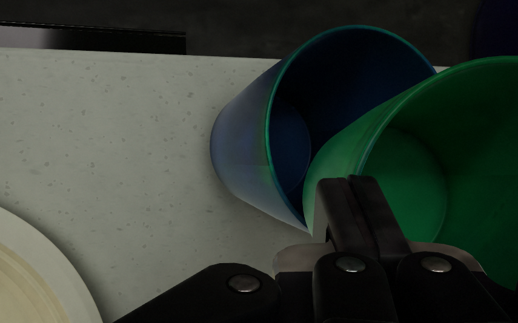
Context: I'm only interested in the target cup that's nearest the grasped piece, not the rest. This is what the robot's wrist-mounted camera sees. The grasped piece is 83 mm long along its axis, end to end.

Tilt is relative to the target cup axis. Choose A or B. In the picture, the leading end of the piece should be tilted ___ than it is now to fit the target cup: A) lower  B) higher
A
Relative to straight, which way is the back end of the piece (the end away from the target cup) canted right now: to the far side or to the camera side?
Camera side
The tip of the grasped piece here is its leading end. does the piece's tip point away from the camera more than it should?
yes
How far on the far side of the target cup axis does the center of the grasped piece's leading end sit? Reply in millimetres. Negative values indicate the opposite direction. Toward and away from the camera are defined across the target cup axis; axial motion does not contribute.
-3.2
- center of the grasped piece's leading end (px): (376, 197)
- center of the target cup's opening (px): (366, 136)
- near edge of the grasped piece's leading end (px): (301, 200)
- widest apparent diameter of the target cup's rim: 217 px
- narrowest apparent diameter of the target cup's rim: 183 px
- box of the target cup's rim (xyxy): [269, 29, 454, 245]
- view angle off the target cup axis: 34°
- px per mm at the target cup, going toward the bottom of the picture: 2.9
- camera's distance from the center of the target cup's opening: 26.6 cm
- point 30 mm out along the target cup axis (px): (421, 130)
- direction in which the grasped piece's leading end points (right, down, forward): [-0.15, 0.00, 0.99]
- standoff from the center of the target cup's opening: 8.2 mm
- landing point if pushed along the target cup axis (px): (362, 197)
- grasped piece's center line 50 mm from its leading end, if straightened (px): (483, 200)
